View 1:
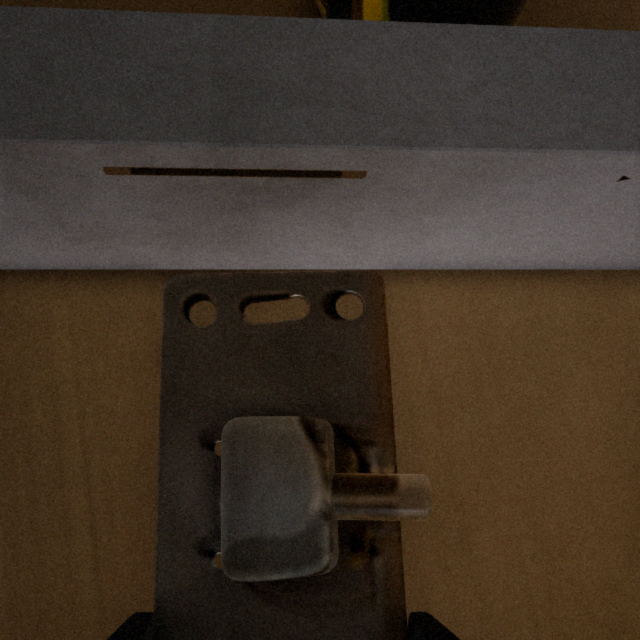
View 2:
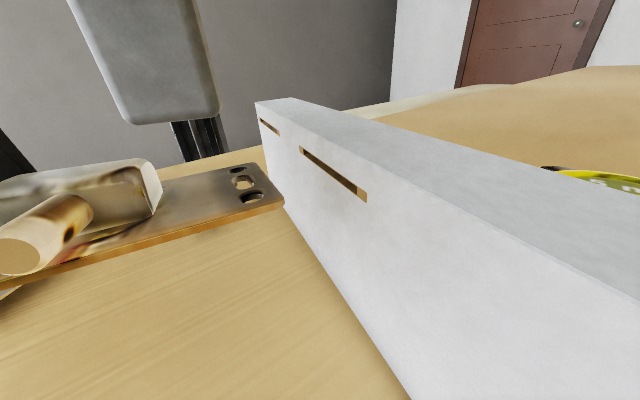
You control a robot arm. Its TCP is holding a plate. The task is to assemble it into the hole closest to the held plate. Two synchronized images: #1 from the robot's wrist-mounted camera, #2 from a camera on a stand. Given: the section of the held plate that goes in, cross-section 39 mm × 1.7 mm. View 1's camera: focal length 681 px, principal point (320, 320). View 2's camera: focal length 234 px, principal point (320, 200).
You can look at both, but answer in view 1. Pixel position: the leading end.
(272, 270)
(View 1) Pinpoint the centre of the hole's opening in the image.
(237, 172)
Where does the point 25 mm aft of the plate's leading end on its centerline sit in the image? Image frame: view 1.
(275, 411)
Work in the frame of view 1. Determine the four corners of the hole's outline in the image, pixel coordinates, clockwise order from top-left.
(128, 167), (343, 171), (341, 177), (130, 174)
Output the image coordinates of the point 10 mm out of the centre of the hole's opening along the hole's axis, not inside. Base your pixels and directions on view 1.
(237, 221)
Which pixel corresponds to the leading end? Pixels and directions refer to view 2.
(268, 177)
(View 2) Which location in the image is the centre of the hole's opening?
(324, 167)
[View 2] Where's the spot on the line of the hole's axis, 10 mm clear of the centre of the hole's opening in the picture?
(298, 174)
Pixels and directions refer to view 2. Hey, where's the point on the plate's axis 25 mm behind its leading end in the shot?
(171, 201)
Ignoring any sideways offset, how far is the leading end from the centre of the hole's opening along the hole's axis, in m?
0.0209 m
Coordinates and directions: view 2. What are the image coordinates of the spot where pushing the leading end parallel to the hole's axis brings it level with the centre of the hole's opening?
(333, 162)
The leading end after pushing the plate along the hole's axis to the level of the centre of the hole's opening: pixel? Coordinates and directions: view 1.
(270, 163)
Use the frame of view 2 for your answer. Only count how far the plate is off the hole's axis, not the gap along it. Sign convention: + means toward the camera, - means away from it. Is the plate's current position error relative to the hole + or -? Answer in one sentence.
The error is +.
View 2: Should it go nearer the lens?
No
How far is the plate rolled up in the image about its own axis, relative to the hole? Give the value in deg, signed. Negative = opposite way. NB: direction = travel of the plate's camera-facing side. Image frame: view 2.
+6
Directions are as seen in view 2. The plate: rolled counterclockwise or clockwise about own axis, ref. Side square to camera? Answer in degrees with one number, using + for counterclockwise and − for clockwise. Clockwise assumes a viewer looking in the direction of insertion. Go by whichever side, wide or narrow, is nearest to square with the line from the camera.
-18
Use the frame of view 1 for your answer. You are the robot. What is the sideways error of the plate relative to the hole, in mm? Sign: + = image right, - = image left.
+6.2 mm
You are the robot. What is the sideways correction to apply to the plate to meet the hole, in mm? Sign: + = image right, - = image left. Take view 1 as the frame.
-6.2 mm
